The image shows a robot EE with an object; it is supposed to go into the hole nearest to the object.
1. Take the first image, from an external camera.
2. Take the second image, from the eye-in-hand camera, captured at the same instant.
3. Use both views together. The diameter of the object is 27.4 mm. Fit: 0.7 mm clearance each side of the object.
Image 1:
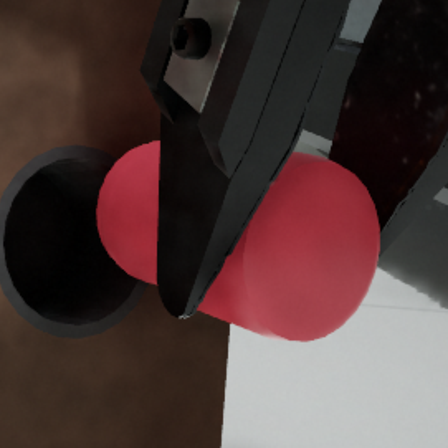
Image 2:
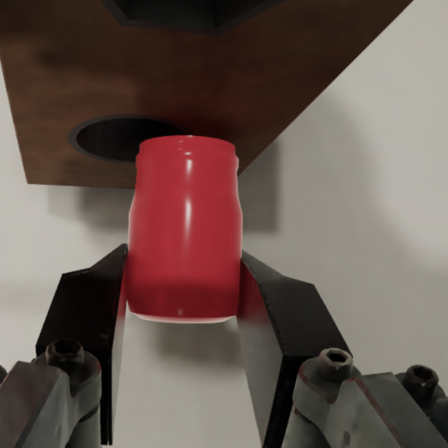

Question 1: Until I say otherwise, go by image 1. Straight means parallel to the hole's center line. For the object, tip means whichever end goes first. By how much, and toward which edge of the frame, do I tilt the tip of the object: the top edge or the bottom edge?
9° toward the bottom edge
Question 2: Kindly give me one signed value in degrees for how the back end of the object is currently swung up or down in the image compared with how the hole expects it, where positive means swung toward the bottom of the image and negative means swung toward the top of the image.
+9°
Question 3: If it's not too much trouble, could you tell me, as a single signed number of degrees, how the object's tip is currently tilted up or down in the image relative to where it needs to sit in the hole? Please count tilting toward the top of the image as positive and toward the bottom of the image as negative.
+9°
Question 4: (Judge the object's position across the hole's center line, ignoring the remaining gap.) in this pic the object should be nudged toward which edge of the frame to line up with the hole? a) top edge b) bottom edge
b
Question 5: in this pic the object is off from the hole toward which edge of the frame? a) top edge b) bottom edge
a
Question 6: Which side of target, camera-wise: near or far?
Far.
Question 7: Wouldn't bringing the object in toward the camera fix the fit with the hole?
Yes
